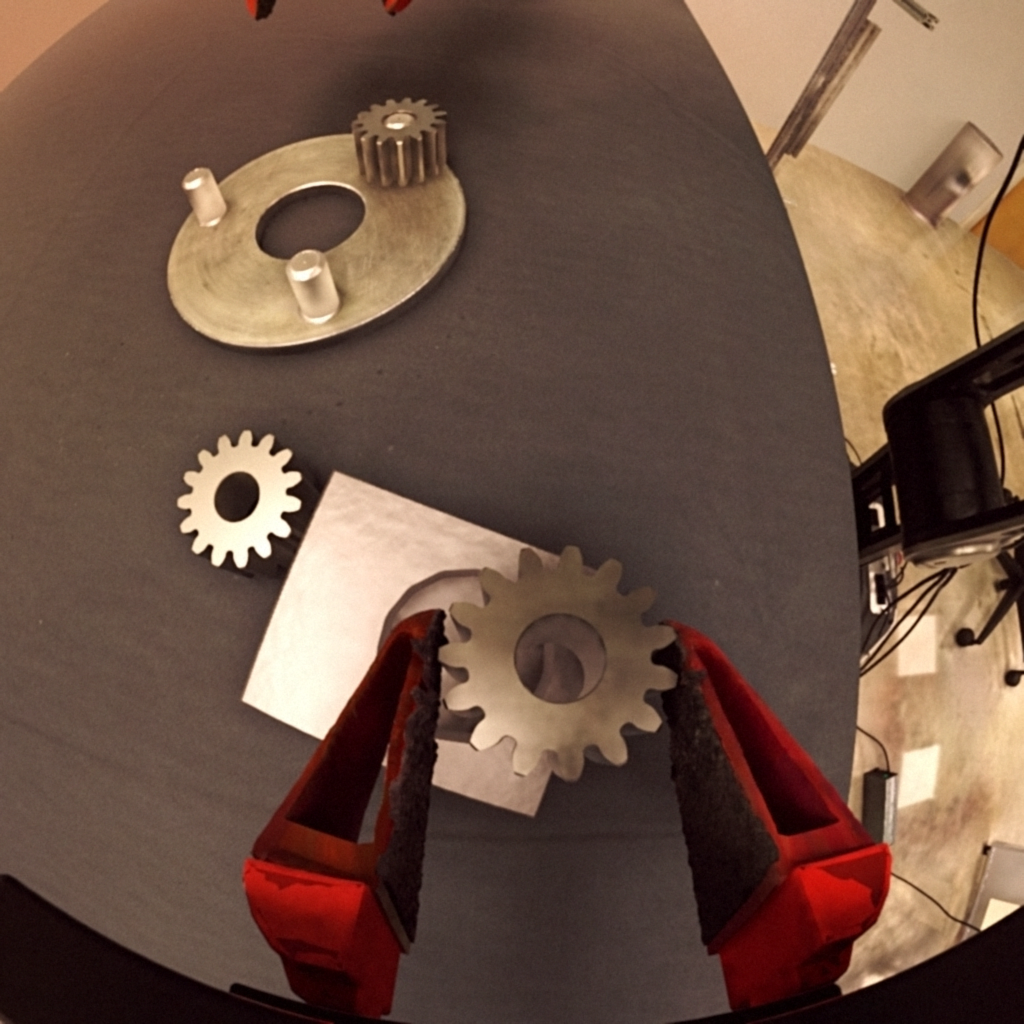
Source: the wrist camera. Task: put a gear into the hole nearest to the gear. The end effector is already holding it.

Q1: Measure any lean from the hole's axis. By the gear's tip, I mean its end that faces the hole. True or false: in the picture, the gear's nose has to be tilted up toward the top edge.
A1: True

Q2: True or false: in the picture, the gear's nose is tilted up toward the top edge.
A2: False

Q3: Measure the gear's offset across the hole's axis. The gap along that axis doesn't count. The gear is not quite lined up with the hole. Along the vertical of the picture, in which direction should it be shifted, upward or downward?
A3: Upward

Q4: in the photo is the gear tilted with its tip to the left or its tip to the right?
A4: right

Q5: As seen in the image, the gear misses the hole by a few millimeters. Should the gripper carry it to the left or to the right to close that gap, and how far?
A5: To the left, 18.1 mm
